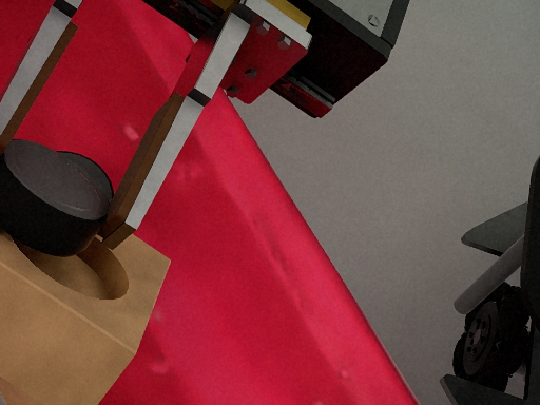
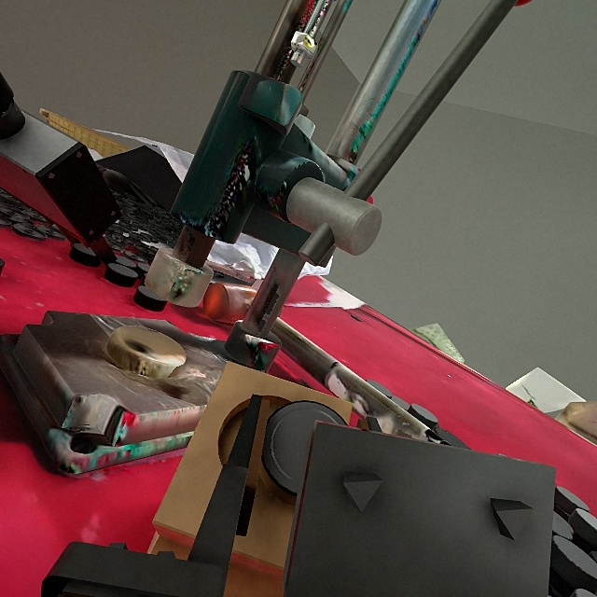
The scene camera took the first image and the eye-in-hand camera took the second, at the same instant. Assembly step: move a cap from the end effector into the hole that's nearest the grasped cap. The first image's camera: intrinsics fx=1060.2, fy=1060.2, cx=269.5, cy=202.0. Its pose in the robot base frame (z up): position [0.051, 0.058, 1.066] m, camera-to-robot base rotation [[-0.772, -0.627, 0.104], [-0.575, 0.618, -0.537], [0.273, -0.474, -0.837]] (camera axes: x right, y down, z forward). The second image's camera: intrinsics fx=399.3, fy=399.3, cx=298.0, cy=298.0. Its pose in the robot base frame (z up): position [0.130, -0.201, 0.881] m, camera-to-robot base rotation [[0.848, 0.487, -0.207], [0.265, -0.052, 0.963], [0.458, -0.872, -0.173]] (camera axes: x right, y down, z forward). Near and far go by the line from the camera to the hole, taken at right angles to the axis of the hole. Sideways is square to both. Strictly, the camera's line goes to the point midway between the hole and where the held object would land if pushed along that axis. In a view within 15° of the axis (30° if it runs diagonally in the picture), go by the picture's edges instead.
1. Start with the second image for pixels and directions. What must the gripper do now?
Shift the cap 0.014 m left. Then push it straight in.
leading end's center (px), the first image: [30, 216]
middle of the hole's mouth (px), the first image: [69, 251]
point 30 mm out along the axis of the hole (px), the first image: [128, 167]
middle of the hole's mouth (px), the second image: [268, 441]
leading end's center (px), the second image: [302, 458]
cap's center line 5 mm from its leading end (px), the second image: [304, 454]
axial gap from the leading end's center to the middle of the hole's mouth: 0.001 m
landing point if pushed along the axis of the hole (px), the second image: [301, 459]
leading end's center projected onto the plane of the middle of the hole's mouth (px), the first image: [28, 220]
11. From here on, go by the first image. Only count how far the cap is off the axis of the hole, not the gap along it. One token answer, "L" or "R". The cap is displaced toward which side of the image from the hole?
L
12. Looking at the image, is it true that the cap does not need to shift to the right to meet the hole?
No
